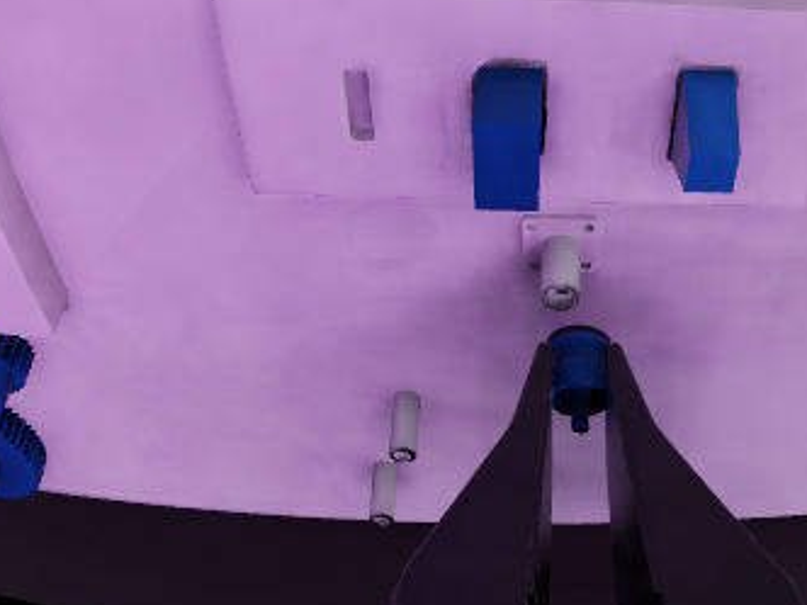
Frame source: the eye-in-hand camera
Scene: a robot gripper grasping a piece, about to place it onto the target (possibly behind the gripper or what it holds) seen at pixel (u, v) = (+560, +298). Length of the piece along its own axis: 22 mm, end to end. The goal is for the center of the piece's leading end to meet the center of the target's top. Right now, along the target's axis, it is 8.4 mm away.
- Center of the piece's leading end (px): (578, 343)
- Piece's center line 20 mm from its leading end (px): (580, 422)
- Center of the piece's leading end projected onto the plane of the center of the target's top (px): (577, 313)
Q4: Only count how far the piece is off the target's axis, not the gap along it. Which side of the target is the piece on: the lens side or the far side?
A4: the far side
